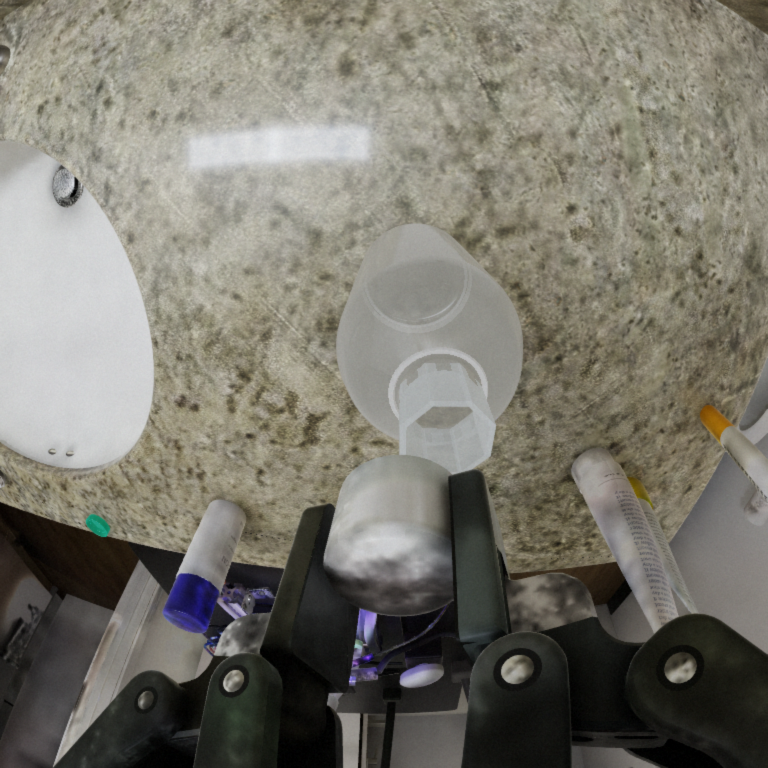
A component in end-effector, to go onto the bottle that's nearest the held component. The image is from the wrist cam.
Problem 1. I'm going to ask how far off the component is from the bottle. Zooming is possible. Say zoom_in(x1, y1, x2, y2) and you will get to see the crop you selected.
zoom_in(220, 320, 550, 650)
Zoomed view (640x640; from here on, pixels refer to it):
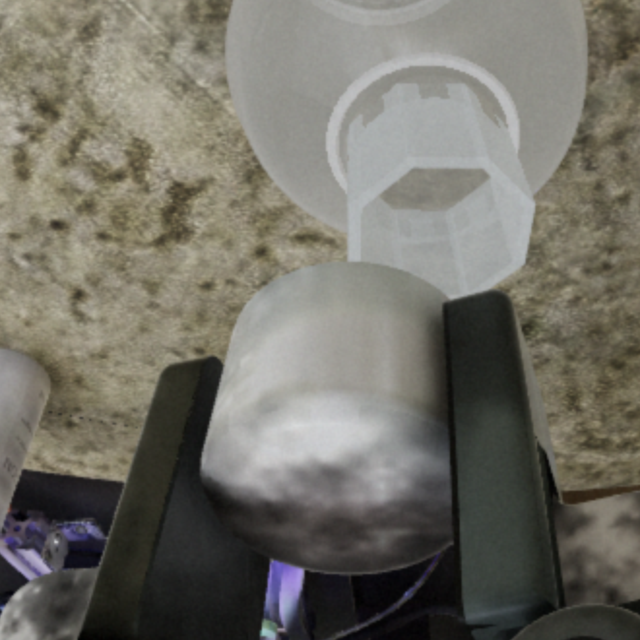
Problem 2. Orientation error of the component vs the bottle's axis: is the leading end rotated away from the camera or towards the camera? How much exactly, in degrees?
Away, 4.5°
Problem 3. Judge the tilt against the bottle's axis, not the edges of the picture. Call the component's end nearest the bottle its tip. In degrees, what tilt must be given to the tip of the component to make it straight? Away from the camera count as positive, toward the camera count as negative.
-4.5°
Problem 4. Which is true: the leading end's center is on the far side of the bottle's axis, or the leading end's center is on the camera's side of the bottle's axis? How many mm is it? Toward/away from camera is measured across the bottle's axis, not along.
Far side, 10.2 mm
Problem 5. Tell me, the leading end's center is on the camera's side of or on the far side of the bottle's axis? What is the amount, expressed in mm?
Far side, 10.2 mm
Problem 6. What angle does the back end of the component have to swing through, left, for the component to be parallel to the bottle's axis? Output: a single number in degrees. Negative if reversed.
-2.8
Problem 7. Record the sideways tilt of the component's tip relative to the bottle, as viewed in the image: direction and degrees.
Right, 2.8°
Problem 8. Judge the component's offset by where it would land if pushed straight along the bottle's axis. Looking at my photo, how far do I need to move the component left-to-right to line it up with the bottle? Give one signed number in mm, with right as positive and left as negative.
+11.9 mm
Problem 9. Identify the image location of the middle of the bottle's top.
[441, 236]
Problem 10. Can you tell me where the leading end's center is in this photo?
[351, 359]
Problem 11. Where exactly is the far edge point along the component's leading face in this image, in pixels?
[362, 438]
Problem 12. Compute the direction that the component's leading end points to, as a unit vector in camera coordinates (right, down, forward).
[0.07, -0.43, 0.90]
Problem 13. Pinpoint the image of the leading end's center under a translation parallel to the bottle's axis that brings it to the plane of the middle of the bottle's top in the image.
[350, 309]
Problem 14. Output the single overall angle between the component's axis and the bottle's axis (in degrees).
5.3°
